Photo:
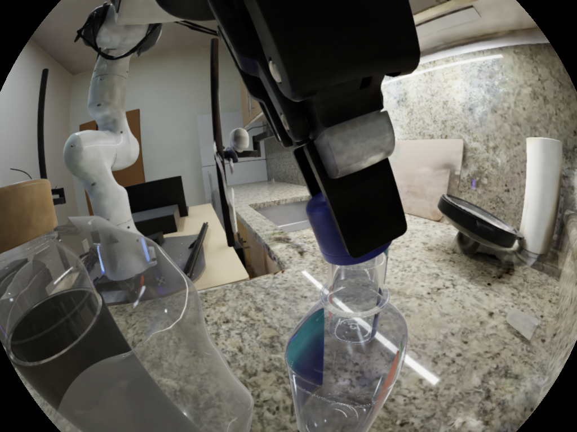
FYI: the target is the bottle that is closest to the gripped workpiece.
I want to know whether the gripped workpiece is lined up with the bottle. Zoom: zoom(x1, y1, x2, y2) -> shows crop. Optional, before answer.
zoom(290, 180, 420, 310)
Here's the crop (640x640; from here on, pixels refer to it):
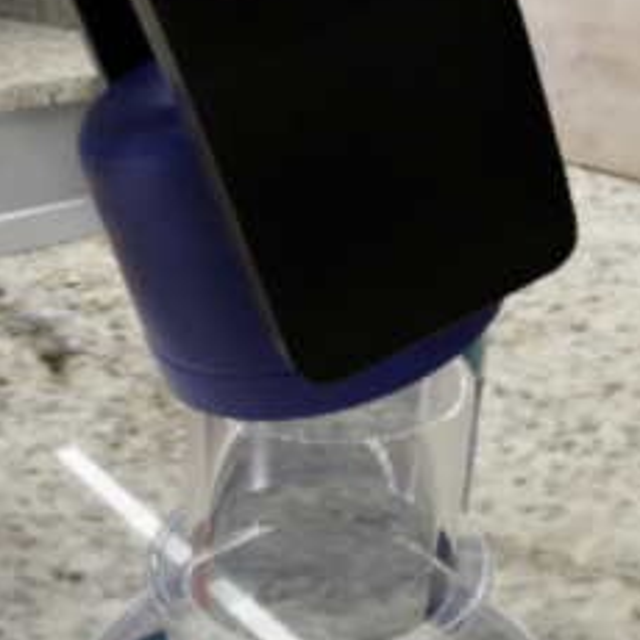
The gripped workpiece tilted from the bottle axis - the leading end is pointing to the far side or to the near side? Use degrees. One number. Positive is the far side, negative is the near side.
7.1
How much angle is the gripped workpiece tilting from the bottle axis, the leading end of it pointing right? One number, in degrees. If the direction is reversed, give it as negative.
16.6
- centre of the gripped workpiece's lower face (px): (331, 310)
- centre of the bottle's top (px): (330, 376)
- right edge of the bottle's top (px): (477, 378)
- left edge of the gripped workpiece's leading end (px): (161, 350)
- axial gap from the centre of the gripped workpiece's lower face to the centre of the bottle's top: 6.1 mm
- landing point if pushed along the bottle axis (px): (329, 376)
